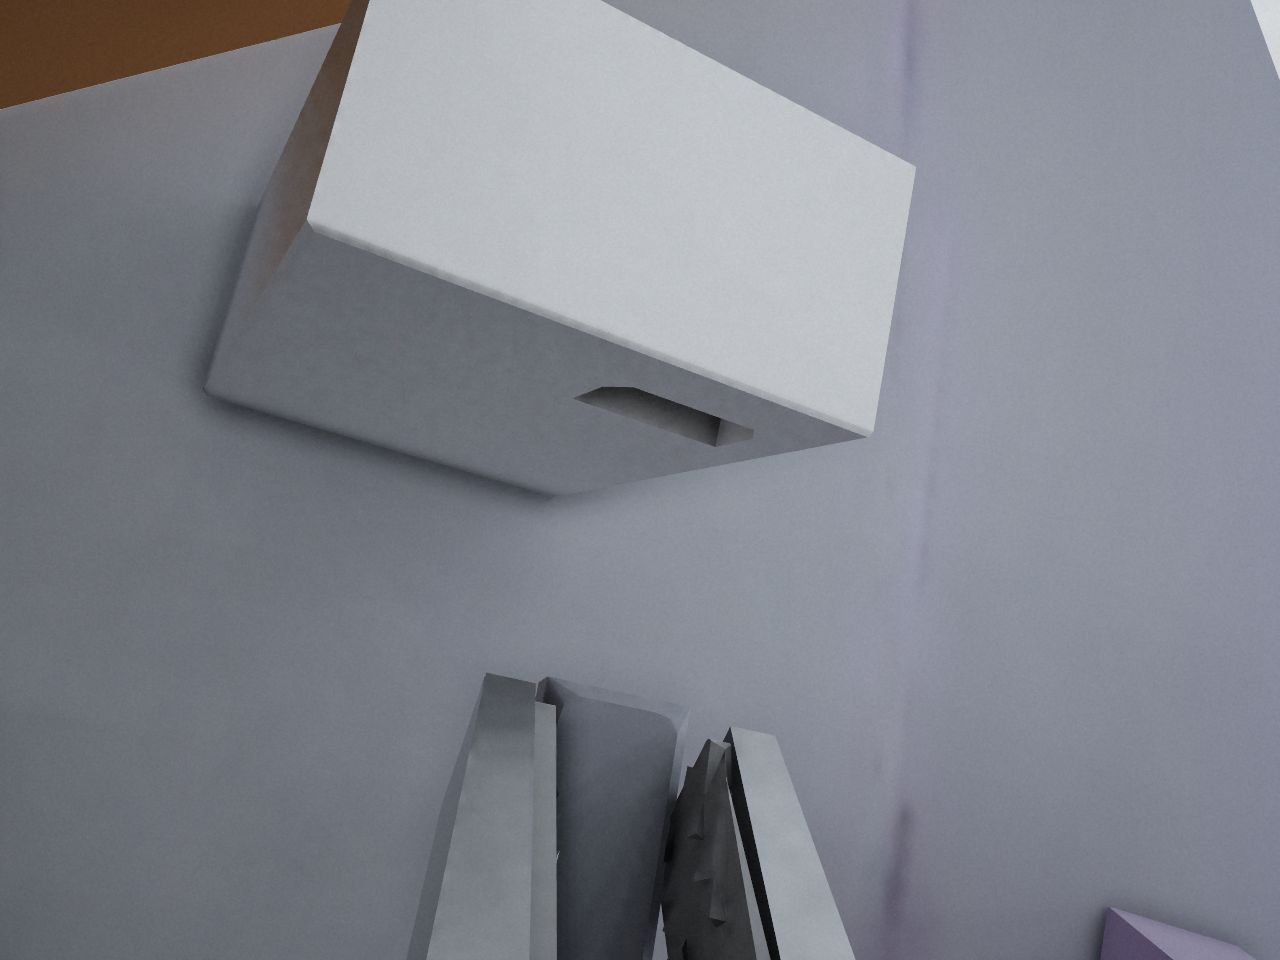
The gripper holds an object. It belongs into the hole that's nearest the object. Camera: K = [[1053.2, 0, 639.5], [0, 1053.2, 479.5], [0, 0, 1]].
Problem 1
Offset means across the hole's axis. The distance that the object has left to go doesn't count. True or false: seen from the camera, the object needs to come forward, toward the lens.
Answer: False

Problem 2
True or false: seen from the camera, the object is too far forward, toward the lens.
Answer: True

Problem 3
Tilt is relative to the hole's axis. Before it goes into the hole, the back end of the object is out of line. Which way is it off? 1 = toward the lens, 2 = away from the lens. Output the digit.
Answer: 1

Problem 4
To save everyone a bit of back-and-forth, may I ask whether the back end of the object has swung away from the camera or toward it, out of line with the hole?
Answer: Toward

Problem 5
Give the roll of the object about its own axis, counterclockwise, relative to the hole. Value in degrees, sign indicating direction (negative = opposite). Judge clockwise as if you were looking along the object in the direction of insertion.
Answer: 14

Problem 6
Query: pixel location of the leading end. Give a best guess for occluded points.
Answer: [616, 693]

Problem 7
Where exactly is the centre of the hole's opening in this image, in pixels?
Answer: [669, 416]

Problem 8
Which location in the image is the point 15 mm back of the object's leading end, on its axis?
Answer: [587, 858]

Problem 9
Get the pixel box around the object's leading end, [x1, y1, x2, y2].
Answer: [541, 676, 688, 710]

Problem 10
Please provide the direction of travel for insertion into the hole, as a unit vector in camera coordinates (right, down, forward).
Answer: [0.20, -0.96, 0.20]

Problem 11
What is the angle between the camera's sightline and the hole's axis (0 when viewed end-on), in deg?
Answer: 75

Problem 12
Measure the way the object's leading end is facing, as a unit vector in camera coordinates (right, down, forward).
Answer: [0.17, -0.93, 0.34]

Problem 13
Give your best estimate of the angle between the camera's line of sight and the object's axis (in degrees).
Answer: 82

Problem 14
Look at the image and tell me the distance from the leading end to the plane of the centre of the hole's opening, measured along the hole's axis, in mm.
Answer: 28.2

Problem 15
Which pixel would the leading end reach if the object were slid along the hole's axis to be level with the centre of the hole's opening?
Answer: [673, 412]
